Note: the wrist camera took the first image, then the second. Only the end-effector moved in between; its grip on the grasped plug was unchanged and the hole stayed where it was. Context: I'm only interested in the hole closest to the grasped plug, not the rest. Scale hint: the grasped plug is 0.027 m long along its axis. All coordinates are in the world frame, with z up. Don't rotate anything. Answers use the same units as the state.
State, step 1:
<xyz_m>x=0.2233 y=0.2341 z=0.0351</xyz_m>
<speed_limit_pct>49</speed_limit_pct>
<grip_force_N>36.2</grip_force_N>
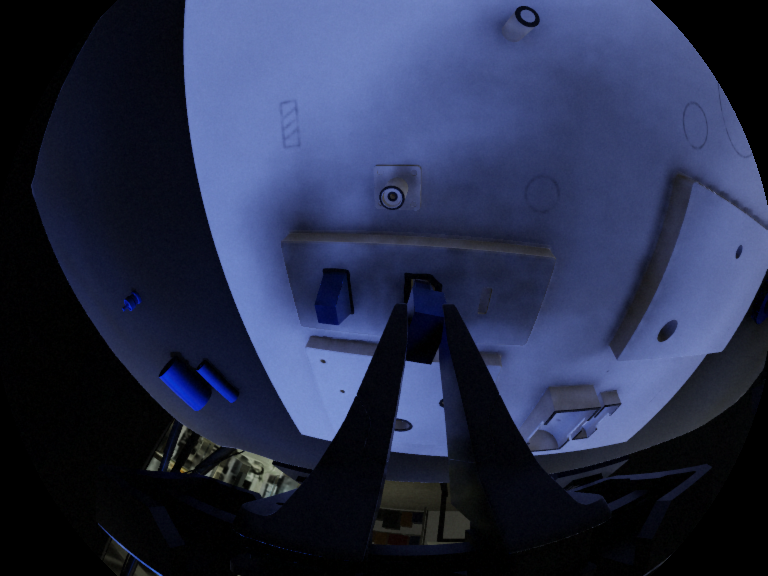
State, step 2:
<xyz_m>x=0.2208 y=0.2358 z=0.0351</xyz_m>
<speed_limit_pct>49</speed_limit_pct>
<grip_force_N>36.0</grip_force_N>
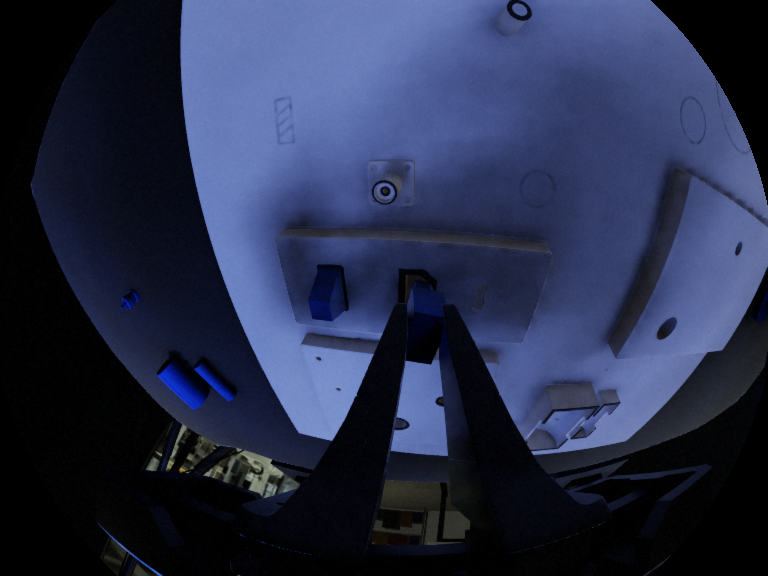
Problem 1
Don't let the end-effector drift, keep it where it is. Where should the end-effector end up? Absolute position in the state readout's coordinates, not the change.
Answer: x=0.2208 y=0.2358 z=0.0351
